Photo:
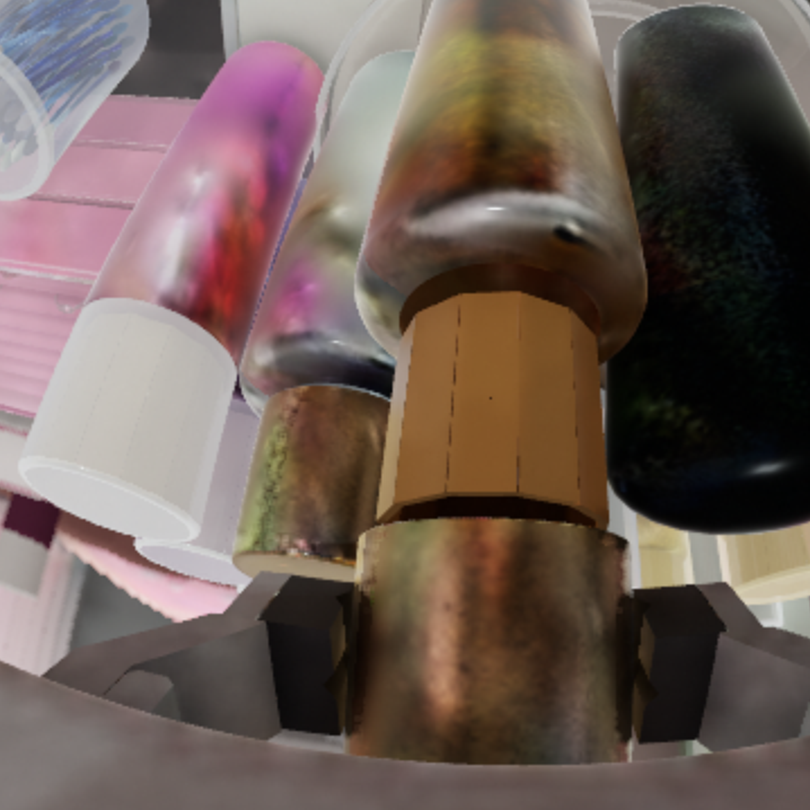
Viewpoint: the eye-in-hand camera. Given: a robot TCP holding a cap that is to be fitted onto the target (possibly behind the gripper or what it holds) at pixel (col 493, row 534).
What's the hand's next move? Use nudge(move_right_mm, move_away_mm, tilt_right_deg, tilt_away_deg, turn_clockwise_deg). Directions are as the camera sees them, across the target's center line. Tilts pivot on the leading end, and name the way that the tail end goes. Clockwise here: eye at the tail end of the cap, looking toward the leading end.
nudge(-0.2, -1.5, 0, -5, 0)
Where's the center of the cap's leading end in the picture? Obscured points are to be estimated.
(494, 550)
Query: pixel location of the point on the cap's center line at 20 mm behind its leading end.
(491, 683)
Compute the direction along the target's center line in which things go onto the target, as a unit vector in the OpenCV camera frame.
[0.02, -0.78, 0.63]
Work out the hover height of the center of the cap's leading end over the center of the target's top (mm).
2
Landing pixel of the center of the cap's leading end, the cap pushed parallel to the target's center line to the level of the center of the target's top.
(495, 537)
